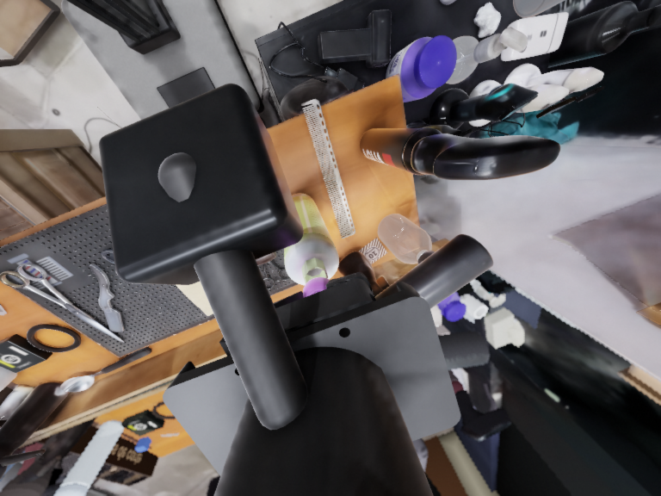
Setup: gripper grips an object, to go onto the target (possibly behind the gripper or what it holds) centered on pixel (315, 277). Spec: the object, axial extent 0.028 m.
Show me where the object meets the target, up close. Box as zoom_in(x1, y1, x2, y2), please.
zoom_in(270, 230, 370, 330)
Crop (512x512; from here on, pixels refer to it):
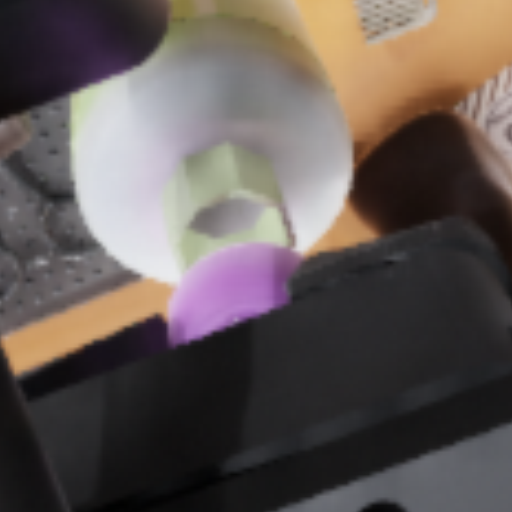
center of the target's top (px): [233, 243]
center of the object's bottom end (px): [248, 304]
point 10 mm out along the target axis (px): [242, 280]
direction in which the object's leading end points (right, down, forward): [-0.17, -0.48, 0.86]
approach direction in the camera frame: [-0.20, -0.47, 0.86]
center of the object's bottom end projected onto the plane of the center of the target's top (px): [243, 282]

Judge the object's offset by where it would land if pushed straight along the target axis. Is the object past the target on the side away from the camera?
Yes

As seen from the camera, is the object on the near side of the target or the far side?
far
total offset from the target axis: 8.8 mm
